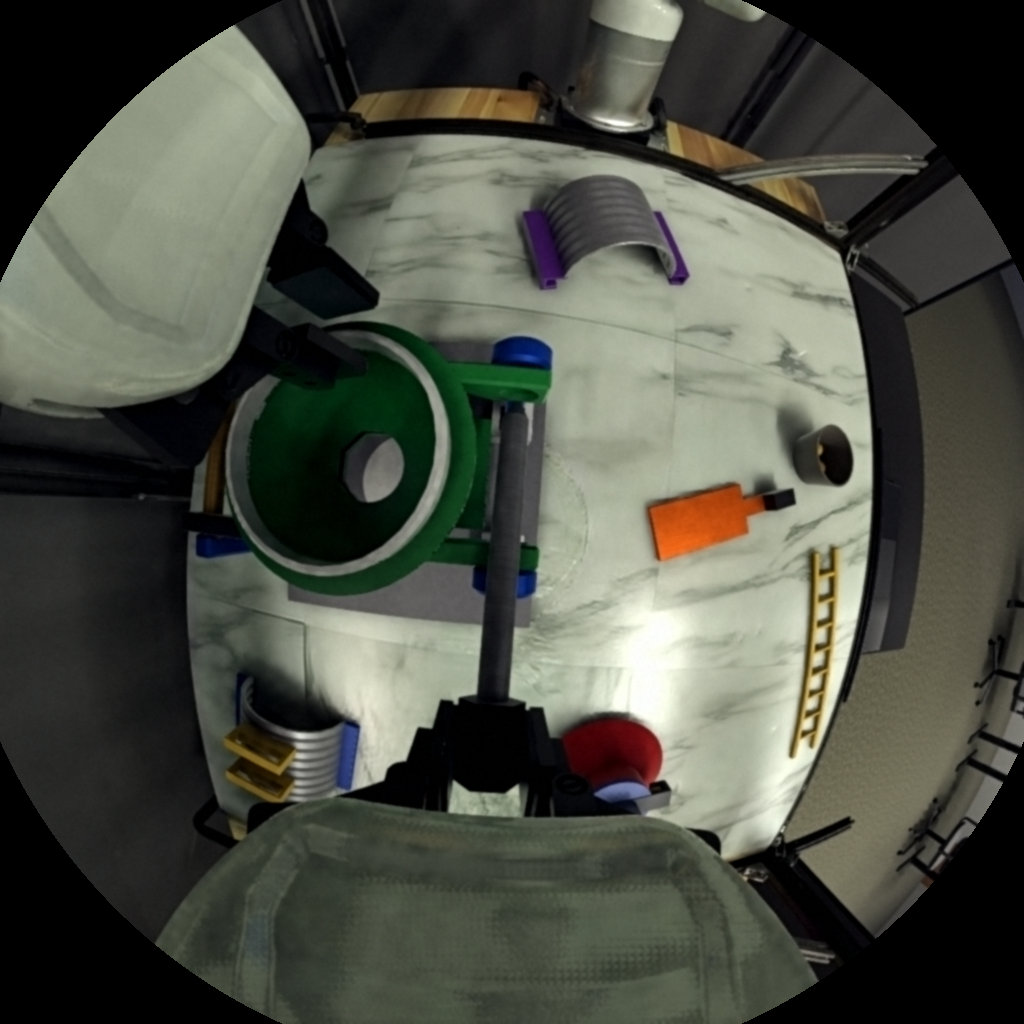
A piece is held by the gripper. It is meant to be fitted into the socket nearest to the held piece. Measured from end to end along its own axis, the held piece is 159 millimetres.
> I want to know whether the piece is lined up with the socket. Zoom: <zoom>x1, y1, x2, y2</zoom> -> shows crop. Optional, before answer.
<zoom>470, 360, 580, 470</zoom>
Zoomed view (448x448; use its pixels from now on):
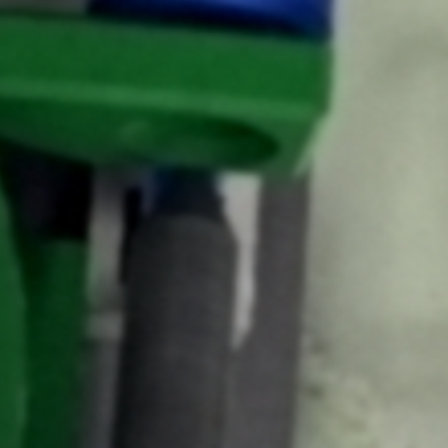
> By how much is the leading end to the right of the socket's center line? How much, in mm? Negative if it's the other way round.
-0.7
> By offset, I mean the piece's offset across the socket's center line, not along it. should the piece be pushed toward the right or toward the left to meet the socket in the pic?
toward the right
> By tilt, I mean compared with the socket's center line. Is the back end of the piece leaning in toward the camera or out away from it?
toward
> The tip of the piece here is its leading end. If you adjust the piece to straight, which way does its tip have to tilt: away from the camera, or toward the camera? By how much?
Toward the camera, 17 degrees
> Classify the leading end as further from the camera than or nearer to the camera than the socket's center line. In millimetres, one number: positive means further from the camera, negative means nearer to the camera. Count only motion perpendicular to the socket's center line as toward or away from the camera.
1.9
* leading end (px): (191, 175)
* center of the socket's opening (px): (200, 141)
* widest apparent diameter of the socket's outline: 145 px
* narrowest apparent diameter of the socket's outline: 45 px
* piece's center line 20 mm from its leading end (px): (178, 330)
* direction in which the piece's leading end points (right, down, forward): [0.08, -0.95, 0.31]
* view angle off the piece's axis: 56°
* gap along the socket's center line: 3.5 mm
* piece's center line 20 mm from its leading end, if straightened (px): (177, 349)
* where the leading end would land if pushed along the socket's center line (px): (193, 146)
